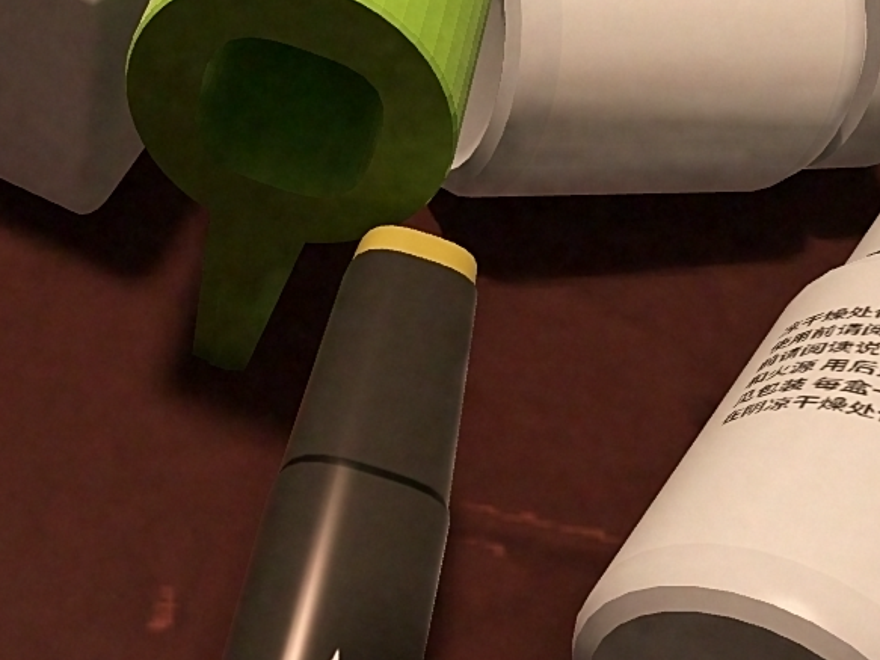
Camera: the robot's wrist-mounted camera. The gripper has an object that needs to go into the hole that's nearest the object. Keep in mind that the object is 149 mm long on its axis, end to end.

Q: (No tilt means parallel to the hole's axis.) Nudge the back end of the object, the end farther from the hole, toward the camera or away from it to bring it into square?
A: Toward the camera
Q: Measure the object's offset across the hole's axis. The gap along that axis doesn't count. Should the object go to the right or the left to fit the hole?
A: It should go to the left.
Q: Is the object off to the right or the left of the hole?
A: It's off to the right.
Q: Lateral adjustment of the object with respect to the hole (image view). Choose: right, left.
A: Left
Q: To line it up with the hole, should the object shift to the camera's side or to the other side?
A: the camera's side
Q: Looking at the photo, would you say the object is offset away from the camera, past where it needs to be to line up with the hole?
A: Yes
